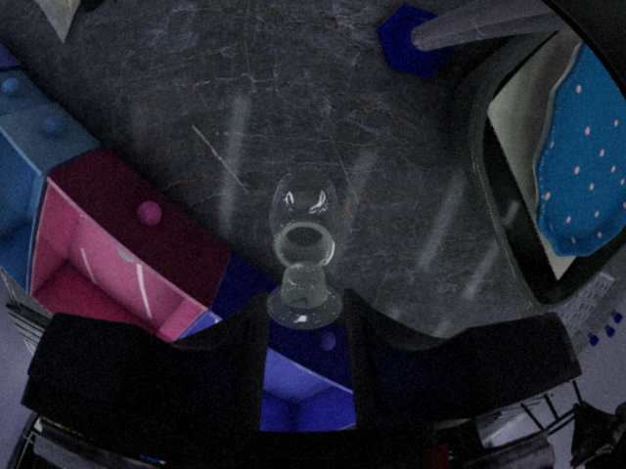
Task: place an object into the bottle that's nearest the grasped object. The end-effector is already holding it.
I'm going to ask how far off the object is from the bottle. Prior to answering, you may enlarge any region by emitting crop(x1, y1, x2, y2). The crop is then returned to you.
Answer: crop(250, 190, 390, 330)
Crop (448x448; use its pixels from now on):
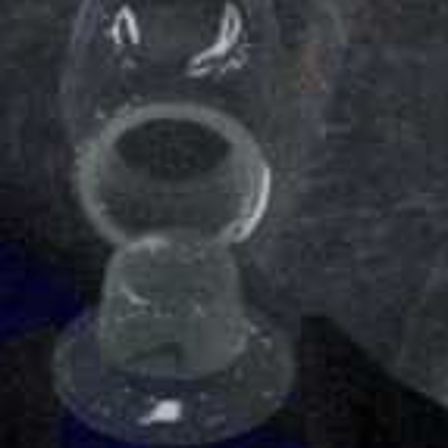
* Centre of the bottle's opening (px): x=172, y=185
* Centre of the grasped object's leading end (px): x=172, y=273
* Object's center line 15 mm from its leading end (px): x=172, y=340
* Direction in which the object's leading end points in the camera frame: [-0.03, -0.62, 0.78]
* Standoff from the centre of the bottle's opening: 4.2 mm
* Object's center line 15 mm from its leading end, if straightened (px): x=171, y=329
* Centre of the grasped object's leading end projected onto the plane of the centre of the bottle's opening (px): x=172, y=259
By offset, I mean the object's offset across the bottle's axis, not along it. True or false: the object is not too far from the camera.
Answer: False
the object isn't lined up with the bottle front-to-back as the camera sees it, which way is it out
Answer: back, away from the camera
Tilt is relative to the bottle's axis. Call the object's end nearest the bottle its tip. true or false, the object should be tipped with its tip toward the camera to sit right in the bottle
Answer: false
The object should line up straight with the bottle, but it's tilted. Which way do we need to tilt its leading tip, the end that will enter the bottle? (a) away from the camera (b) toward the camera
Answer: a
